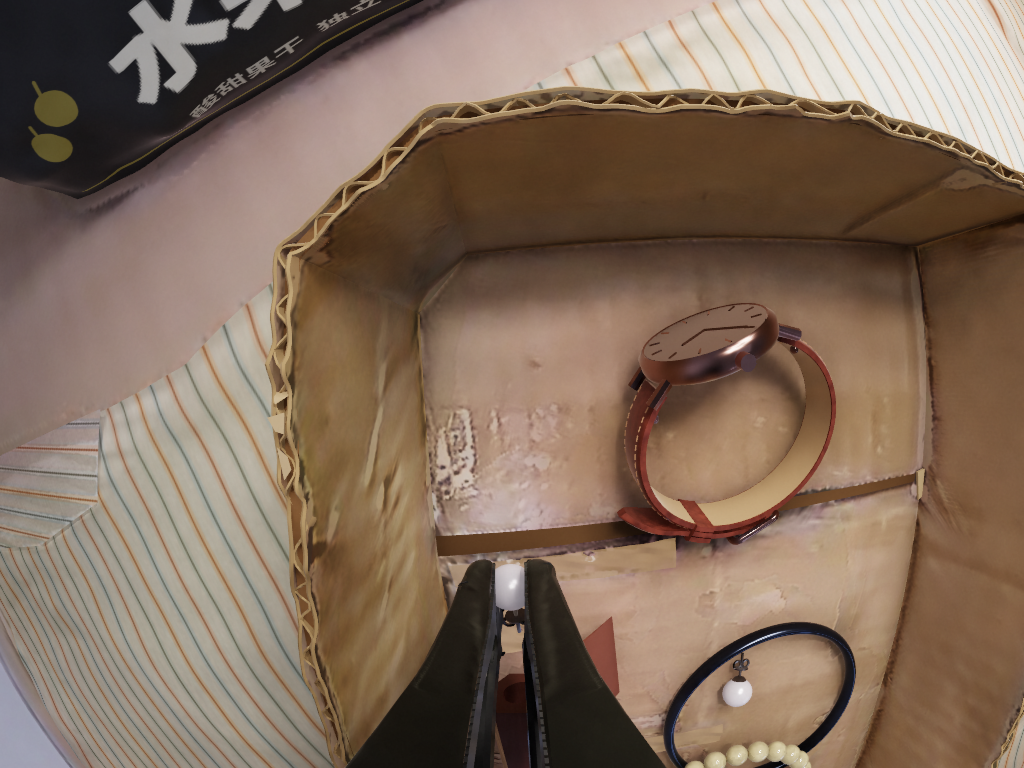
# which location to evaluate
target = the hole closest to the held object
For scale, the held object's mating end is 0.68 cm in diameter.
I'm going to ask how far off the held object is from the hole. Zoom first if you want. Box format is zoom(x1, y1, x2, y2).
zoom(400, 518, 650, 768)
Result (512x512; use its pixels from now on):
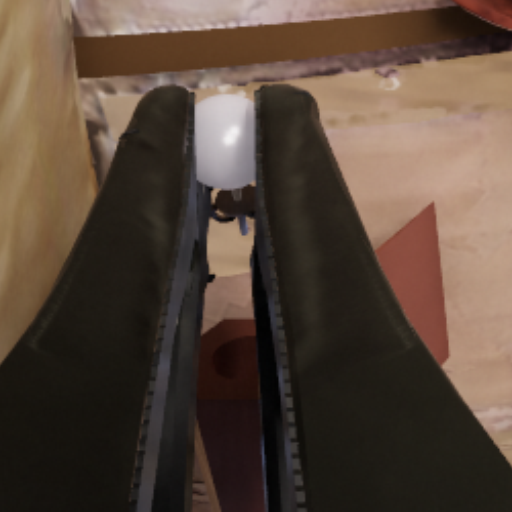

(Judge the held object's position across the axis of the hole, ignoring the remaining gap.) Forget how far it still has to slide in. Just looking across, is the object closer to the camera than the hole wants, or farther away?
closer

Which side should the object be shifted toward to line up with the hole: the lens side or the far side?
the far side

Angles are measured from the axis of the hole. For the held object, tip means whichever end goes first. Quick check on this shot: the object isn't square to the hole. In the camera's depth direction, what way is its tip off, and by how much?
Away from the camera, 15°

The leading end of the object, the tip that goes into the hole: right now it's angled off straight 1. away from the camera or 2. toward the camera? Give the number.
1
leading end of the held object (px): [245, 234]
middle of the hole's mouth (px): [246, 357]
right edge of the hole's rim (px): [282, 350]
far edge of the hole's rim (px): [242, 336]
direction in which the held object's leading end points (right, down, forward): [0.14, 0.94, 0.32]
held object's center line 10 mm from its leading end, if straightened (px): [229, 153]
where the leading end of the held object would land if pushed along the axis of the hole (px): [269, 361]
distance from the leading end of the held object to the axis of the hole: 2.9 mm
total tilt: 15°
